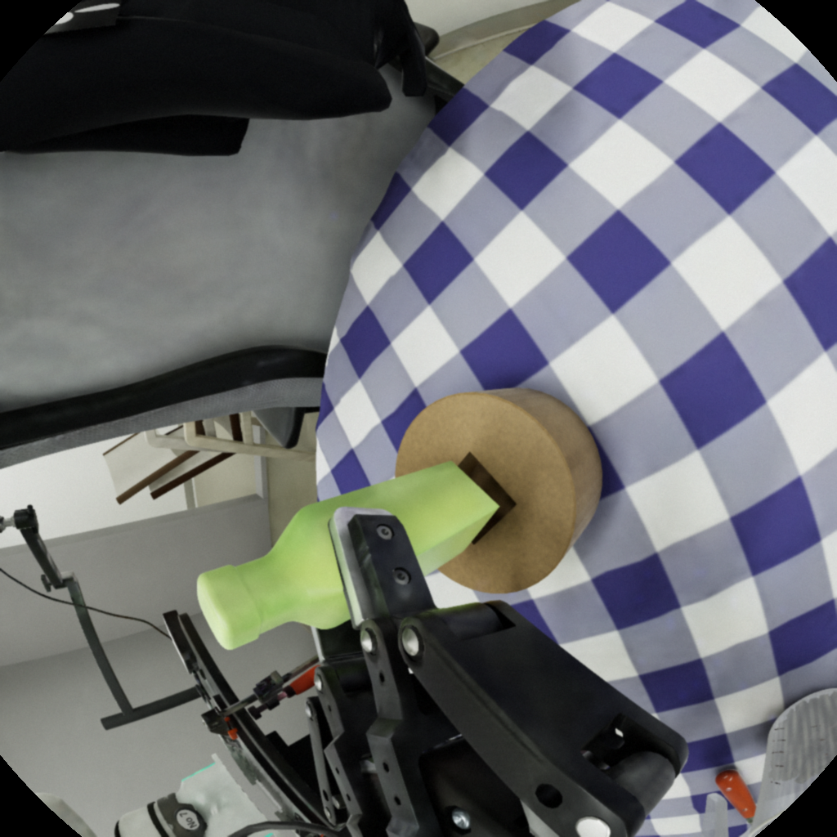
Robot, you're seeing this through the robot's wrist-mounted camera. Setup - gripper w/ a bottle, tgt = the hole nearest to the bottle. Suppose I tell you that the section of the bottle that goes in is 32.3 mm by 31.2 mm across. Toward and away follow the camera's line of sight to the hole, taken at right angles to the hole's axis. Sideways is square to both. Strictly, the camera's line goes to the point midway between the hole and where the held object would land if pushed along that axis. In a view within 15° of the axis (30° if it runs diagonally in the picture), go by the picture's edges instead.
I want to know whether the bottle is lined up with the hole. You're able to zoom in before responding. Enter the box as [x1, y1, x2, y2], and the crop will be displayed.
[180, 300, 580, 700]
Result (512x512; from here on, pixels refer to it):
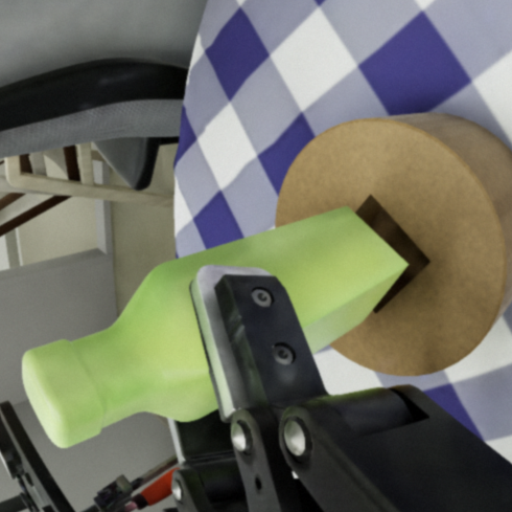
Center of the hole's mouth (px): (373, 256)
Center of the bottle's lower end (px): (359, 263)
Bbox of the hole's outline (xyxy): [323, 193, 431, 313]
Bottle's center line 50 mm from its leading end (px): (263, 311)
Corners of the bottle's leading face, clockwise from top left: (350, 206), (410, 263), (366, 317), (314, 262)
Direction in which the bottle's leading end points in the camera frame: [0.64, -0.11, 0.76]
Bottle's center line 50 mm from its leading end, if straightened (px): (262, 311)
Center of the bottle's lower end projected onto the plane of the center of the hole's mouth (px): (368, 258)
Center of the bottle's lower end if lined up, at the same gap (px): (364, 261)

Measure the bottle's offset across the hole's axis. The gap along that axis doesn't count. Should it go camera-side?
Yes.

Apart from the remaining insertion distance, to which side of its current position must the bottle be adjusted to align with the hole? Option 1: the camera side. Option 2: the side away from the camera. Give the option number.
1

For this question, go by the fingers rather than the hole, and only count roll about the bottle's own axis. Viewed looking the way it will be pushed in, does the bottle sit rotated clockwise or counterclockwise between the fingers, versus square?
counterclockwise

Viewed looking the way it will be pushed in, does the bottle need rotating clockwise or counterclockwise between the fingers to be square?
clockwise

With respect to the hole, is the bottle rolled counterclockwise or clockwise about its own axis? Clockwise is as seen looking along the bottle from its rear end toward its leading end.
Counterclockwise

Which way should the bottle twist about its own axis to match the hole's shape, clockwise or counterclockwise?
Clockwise
